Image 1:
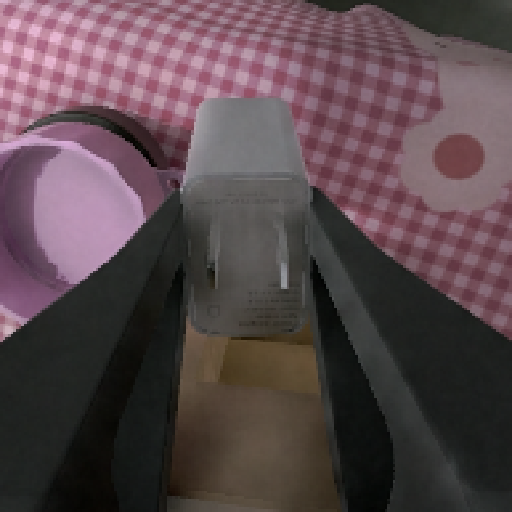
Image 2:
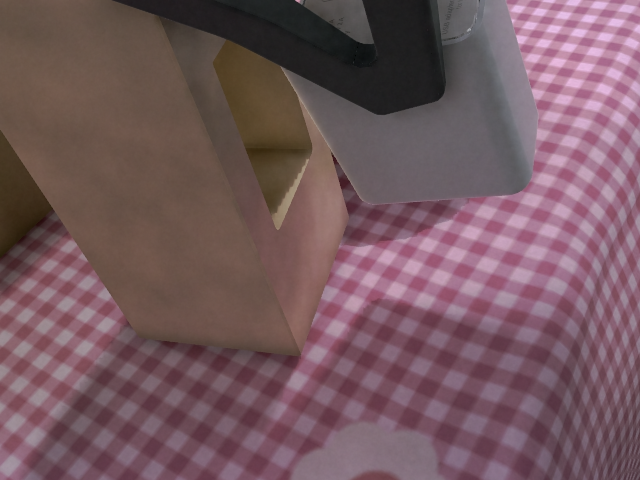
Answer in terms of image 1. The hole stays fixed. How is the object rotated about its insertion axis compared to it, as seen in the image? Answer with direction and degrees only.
counterclockwise 8 degrees
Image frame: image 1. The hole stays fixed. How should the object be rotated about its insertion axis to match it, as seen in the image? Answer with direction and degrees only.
clockwise 8 degrees
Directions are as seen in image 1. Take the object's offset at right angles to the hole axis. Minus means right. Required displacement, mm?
-5.8 mm
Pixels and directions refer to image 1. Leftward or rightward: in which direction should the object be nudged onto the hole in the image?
Rightward
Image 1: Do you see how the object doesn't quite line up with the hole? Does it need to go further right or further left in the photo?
It needs to go further right.
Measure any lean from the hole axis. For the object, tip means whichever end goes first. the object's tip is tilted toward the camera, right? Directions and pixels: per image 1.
no
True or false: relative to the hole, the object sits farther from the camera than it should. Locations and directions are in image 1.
True
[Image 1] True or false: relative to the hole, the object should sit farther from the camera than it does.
False
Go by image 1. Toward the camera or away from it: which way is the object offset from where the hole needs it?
Away
